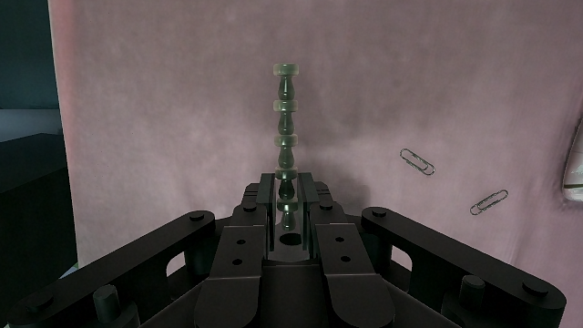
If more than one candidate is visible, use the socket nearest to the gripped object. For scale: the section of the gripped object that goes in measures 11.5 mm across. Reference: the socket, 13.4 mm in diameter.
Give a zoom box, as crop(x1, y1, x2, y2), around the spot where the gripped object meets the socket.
crop(230, 150, 370, 290)
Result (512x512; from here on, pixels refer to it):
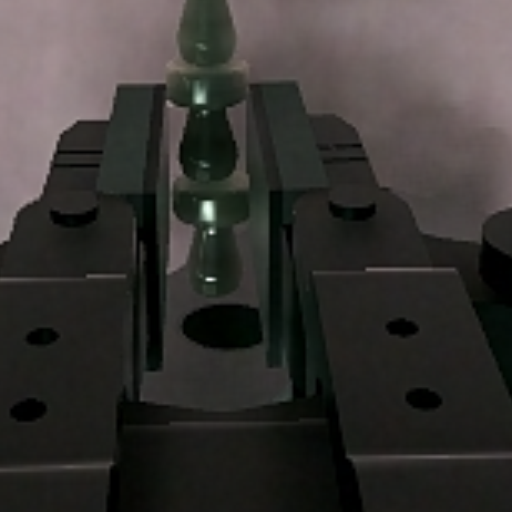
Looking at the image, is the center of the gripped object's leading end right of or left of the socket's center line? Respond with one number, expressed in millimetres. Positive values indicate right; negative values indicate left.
-1.9
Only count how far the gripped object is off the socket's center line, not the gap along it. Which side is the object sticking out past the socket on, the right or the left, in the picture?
left
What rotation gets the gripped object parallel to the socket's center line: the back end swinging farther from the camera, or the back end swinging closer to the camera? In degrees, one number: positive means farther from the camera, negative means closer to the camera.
-2.2
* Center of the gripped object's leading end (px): (215, 289)
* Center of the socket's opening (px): (228, 325)
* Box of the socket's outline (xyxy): [180, 303, 275, 349]
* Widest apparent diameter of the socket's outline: 94 px
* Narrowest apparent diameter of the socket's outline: 46 px
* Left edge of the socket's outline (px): (180, 325)
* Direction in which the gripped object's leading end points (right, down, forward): [0.01, 0.97, 0.22]
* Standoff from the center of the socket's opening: 5.6 mm
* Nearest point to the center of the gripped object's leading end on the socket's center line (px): (228, 289)
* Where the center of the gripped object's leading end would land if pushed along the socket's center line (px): (214, 325)
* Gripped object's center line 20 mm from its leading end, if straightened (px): (215, 154)
